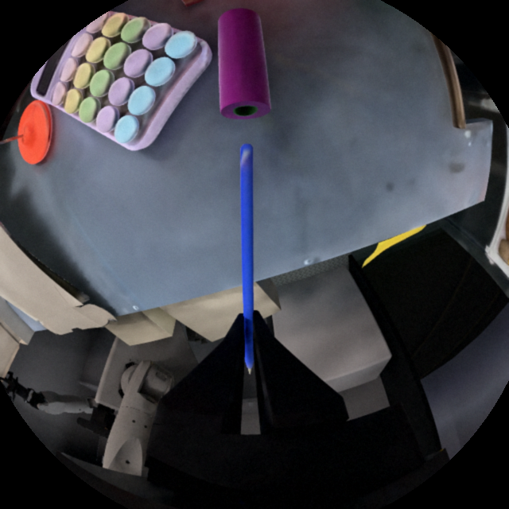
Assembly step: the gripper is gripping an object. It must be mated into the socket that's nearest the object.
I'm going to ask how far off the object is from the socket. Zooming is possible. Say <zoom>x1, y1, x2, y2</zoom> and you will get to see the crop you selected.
<zoom>200, 100, 330, 230</zoom>
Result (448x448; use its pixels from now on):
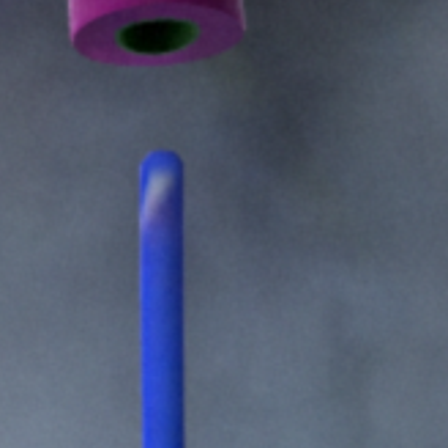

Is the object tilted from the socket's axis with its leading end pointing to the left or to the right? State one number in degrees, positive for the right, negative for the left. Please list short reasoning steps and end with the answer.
Leading end at [162, 151]
30 mm back along its center line: [163, 371]
If it were straight, that would be at [177, 370]
The difference has a component of 13.9 px to the left
At about 7.45 px/mm, that's 13.9 / 7.45 = 1.9 mm
Its tail end leans asin(1.9 / 30) = 4° that way, so its leading end points to the right
=> +4

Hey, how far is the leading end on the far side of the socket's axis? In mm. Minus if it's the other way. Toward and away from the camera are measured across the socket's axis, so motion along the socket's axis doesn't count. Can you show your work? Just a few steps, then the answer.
Leading end at [162, 151], socket at [158, 37]
Gap along the axis ≈ 12.8 mm
Pushed straight in, it lands at [156, 64]
Its miss has a component of 26.6 px further from the camera
Scale that way ≈ 2.71 px/mm
Offset = 26.6 / 2.71 = 9.8 mm
=> +9.8

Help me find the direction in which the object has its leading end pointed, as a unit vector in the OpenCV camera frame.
[0.00, -0.95, -0.31]

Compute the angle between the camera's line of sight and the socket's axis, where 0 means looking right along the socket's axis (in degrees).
67°

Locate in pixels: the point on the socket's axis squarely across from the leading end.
[164, 132]

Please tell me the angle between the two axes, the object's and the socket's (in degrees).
4°
